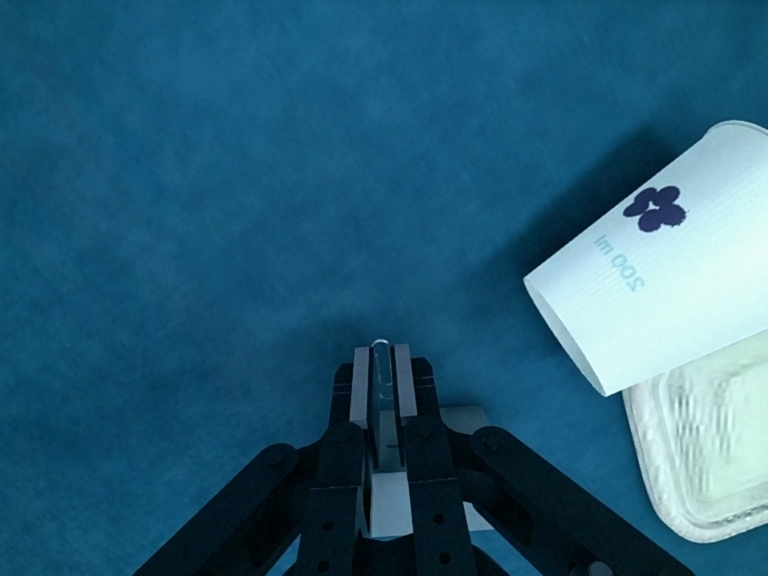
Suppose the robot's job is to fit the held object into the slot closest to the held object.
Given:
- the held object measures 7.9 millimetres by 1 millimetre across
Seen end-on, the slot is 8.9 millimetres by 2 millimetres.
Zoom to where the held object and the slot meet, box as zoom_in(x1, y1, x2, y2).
zoom_in(310, 300, 480, 470)
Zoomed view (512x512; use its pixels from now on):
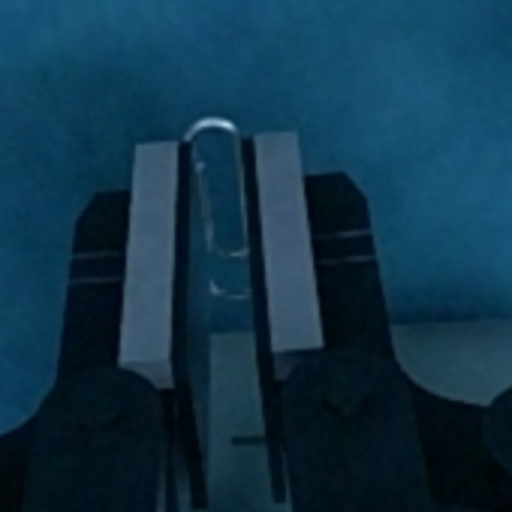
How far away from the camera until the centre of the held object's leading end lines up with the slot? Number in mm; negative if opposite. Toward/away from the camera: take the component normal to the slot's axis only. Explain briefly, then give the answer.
Leading end at x=236, y=298, slot at x=264, y=439
Gap along the axis ≈ 21.2 mm
Pushed straight in, it lands at x=238, y=440
Its miss has a component of 1.2 px nearer to the camera
Scale that way ≈ 4.61 px/mm
Offset = 1.2 / 4.61 = 0.3 mm
Final answer: 0.3
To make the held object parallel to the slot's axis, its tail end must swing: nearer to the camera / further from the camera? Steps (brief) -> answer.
If it were straight, the held object would be seen about 60° from end-on
It's seen about 47° from end-on
Its tail end leans 60 - 47 = 13° nearer to the camera, so its leading end points further from the camera
Final answer: further
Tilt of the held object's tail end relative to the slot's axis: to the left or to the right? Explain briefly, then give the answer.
Leading end at x=236, y=298
20 mm back along its center line: x=221, y=175
If it were straight, that would be at x=234, y=154
The difference has a component of 13.2 px to the left
At about 8.21 px/mm, that's 13.2 / 8.21 = 1.6 mm
Its tail end leans asin(1.6 / 20) = 5° that way, so its leading end points to the right
Final answer: left
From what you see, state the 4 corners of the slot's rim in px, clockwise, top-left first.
x=230, y=436, x=297, y=433, x=298, y=442, x=231, y=446
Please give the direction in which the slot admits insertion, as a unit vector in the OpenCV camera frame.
[0.01, 0.95, 0.30]
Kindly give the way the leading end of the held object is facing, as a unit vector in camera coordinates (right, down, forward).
[0.10, 0.85, 0.51]
